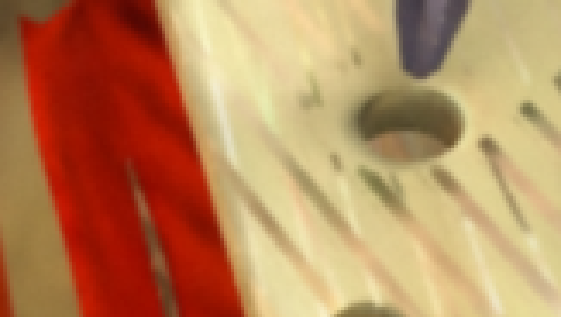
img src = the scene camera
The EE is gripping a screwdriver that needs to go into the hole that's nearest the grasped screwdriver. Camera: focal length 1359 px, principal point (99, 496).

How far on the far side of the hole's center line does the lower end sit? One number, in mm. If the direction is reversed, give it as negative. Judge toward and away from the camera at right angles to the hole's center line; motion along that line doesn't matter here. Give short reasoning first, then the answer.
Lower end at (419, 70), hole at (411, 122)
Gap along the axis ≈ 2.8 mm
Pushed straight in, it lands at (417, 85)
Its miss has a component of 36.6 px further from the camera
Scale that way ≈ 5.06 px/mm
Offset = 36.6 / 5.06 = 7.2 mm
Final answer: 7.2

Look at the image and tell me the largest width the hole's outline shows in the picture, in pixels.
105 px

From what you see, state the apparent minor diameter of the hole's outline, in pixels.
75 px

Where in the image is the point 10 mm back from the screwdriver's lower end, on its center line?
(430, 11)

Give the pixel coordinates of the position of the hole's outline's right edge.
(464, 127)

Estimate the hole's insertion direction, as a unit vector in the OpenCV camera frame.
[0.09, 0.50, 0.86]

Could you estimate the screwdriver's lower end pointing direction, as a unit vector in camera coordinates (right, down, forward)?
[0.05, 0.56, 0.83]

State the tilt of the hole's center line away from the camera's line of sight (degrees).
45°

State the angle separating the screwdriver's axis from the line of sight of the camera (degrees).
52°

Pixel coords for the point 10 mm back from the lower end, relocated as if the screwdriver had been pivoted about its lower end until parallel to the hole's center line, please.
(428, 15)

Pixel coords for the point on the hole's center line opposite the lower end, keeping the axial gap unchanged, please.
(413, 107)
